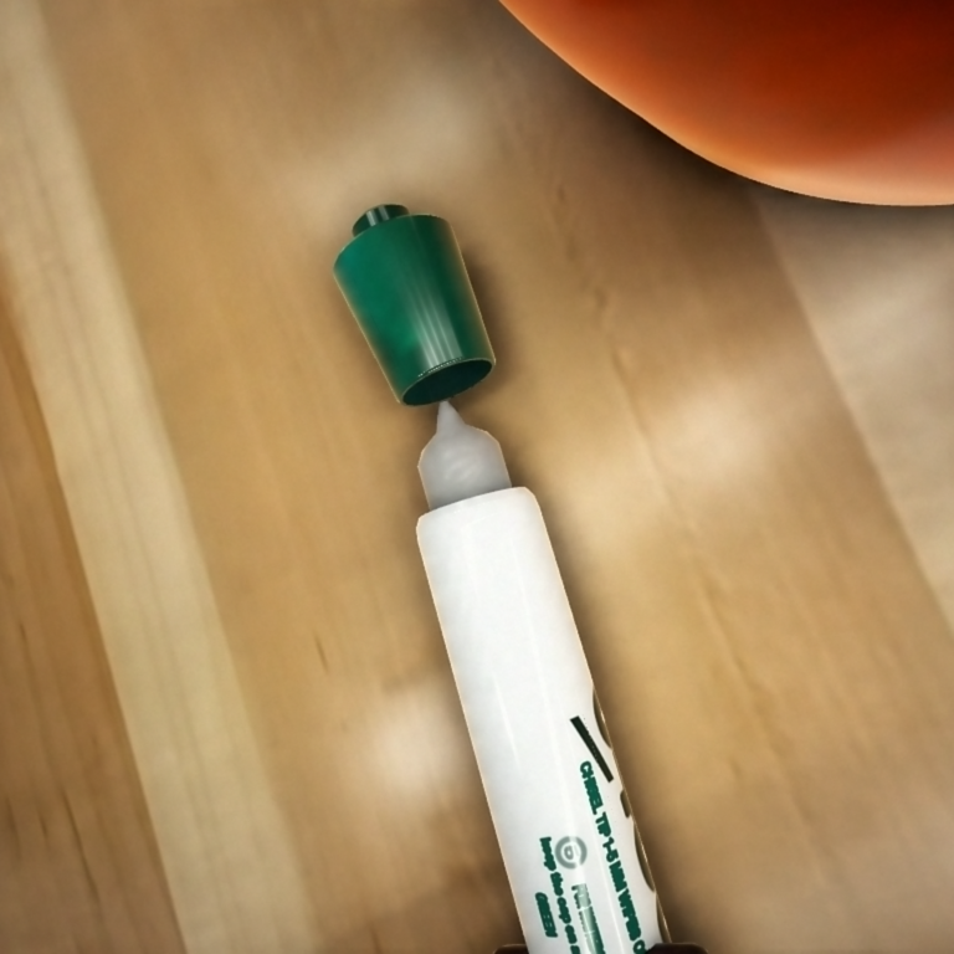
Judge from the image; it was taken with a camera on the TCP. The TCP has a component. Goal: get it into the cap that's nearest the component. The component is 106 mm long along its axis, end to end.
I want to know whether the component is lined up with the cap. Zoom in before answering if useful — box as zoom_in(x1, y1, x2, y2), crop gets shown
zoom_in(140, 280, 640, 780)
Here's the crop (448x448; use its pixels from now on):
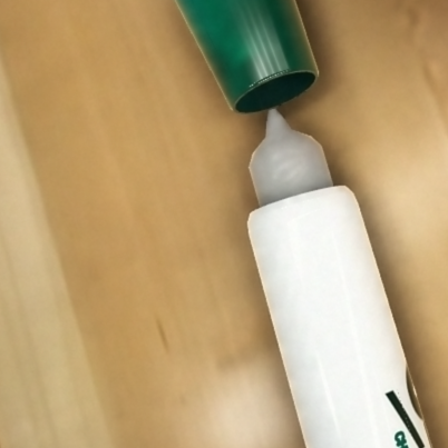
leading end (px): [272, 109]
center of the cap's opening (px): [275, 92]
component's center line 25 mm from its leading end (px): [316, 263]
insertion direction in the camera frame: [-0.38, -0.91, 0.18]
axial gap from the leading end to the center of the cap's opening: 3 mm
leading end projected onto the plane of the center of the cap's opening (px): [265, 92]
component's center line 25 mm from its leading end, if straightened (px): [333, 257]
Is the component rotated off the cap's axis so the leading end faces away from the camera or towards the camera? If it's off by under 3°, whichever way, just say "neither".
neither
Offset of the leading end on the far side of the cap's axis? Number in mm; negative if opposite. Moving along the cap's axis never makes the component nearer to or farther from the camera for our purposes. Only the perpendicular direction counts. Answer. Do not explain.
-2
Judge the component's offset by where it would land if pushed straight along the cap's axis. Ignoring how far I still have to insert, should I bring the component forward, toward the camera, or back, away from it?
I should bring it back.
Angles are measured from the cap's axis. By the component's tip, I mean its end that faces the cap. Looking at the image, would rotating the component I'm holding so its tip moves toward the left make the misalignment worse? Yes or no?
No
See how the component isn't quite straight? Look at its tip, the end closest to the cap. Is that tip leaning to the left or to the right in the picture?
Right
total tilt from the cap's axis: 7°
